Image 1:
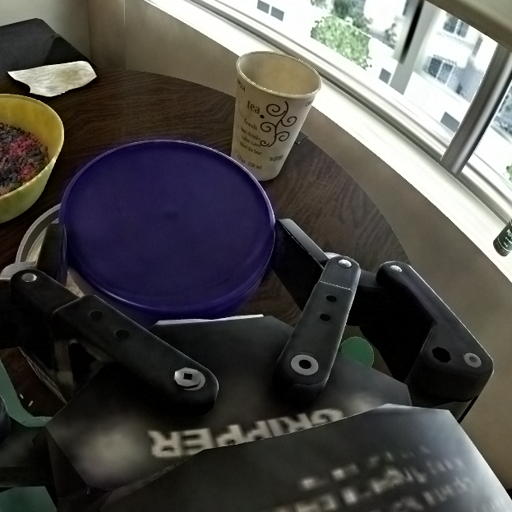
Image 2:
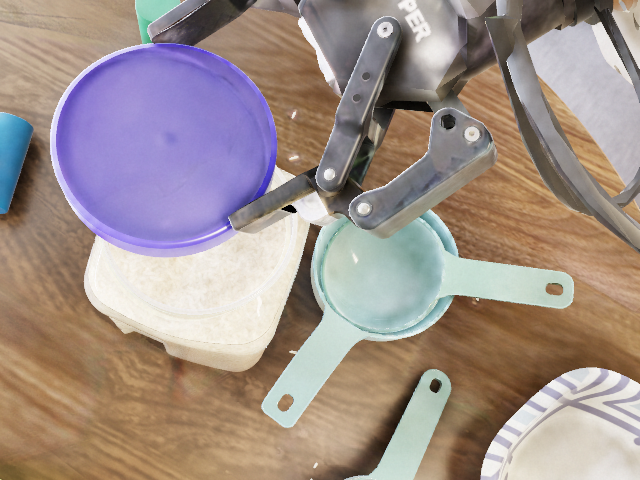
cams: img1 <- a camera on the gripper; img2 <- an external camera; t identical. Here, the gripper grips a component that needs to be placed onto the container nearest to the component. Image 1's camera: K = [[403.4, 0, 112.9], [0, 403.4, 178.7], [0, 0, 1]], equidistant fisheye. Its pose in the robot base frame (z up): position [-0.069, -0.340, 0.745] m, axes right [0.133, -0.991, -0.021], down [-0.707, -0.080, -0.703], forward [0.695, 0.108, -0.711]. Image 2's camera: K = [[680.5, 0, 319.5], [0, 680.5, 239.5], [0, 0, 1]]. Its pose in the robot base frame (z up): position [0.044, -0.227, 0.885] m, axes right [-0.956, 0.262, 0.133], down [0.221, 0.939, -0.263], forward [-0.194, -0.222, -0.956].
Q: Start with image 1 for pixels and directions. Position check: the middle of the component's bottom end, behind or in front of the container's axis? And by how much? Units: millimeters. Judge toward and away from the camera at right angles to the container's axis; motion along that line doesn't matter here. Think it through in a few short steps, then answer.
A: Image 1: lower end at [167, 232], container at [105, 259]
Image 2: lower end at [168, 153], container at [200, 218]
Let g be the gap along the axis, d the offset away from image 1's camera, and s the offset to the right in image 1
s ≈ 27.9 mm
In image 1 it looks 9.9 mm out along the axis: 0.55 g + 0.83 d - 0.11 s = 9.9
In image 2 it looks -10.5 mm across the axis (right is positive): -0.98 d - 0.17 s = -10.5
Solving: g = 14.7 mm, d = 5.9 mm
Answer: behind, 5.9 mm
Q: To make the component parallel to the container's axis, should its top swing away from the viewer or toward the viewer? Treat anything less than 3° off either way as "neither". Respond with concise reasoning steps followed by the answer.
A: Lower end at [167, 232]
10 mm back along its center line: [169, 219]
If it were straight, that would be at [169, 218]
The difference has a component of 0.3 px toward the viewer
At about 1.81 px/mm, that's 0.3 / 1.81 = 0.2 mm
Its top leans asin(0.2 / 10) = 1° that way, so its lower end points away from the viewer
Answer: neither
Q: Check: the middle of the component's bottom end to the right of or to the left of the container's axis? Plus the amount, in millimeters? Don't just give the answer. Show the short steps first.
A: Lower end at [167, 232], container at [105, 259]
Gap along the axis ≈ 15.1 mm
Pushed straight on, it lands at [164, 251]
Its miss has a component of 58.9 px to the right
Scale that way ≈ 2.11 px/mm
Offset = 58.9 / 2.11 = 27.9 mm
Answer: right, 27.9 mm
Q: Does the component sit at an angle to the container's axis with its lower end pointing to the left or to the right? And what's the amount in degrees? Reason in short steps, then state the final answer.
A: Lower end at [167, 232]
10 mm back along its center line: [169, 219]
If it were straight, that would be at [169, 218]
The difference has a component of 0.0 px to the right
At about 2.31 px/mm, that's 0.0 / 2.31 = 0.0 mm
Its top leans asin(0.0 / 10) = 0° that way
Answer: 0°
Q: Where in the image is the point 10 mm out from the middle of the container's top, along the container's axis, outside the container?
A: [104, 247]
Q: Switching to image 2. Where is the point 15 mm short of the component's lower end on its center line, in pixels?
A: [165, 139]
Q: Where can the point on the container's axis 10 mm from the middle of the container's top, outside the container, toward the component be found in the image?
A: [199, 211]
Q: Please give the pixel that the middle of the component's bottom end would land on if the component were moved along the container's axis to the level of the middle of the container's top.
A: [170, 166]
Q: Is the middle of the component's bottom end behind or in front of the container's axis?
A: behind
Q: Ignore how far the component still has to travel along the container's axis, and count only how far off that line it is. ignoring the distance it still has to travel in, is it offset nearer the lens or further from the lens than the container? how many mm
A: further from the lens, 26.9 mm
